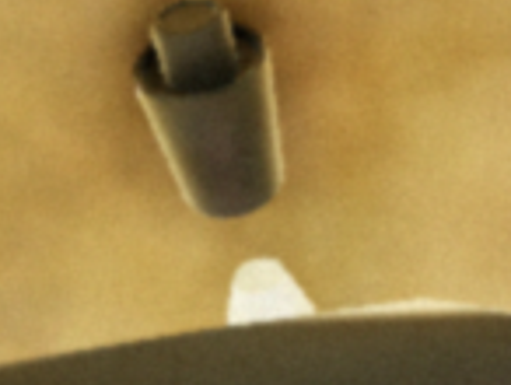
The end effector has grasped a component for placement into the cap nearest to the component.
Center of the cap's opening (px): (233, 183)
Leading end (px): (258, 275)
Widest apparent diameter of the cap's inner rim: 96 px
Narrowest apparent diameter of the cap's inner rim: 61 px
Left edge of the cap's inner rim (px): (186, 196)
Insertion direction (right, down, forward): [-0.16, -0.77, -0.62]
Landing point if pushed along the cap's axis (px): (243, 220)
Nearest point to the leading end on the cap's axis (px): (248, 238)
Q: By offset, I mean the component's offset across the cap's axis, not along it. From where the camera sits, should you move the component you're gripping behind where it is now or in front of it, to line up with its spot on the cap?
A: Behind
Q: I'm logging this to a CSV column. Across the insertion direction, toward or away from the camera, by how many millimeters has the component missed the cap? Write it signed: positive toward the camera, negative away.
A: 8.6
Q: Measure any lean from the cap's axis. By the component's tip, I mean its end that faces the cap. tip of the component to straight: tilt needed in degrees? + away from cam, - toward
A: -5.0°
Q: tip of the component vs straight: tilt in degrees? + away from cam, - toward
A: +5.0°
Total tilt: 5.0 deg
